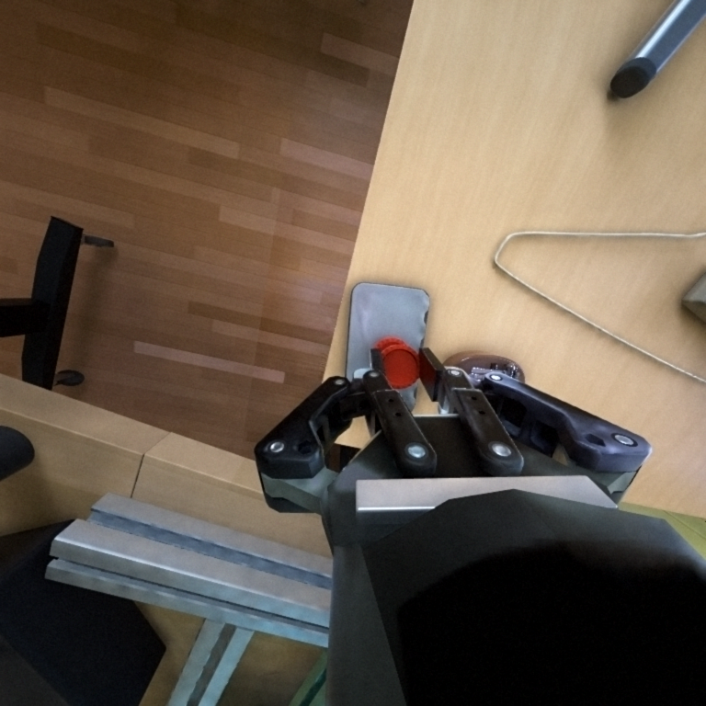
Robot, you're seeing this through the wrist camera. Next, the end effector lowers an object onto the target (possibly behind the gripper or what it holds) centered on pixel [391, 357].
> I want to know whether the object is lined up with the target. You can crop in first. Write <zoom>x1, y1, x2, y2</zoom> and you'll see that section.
<zoom>360, 310, 460, 410</zoom>
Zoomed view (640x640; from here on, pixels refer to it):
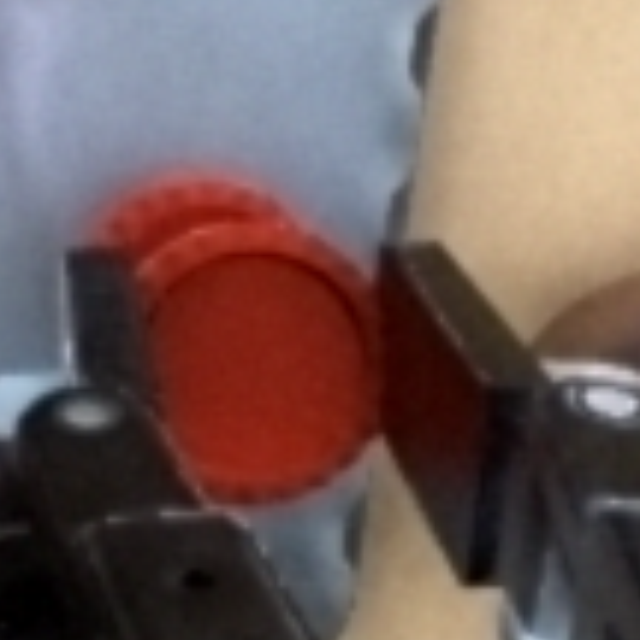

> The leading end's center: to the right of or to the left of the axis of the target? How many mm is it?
1 mm right

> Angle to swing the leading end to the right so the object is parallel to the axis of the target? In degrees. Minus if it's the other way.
-3

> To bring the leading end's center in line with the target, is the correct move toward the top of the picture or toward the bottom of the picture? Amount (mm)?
1 mm up

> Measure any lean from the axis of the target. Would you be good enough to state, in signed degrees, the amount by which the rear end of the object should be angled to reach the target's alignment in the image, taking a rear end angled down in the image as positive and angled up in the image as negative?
+8°

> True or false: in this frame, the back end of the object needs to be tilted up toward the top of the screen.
False
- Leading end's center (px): (242, 358)
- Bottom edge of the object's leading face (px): (239, 495)
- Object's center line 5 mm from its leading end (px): (250, 365)
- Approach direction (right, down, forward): [-0.04, -0.23, 0.97]
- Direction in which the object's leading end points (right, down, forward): [0.02, -0.09, 1.00]
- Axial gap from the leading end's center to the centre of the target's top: 18 mm
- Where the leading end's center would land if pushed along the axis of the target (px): (210, 317)
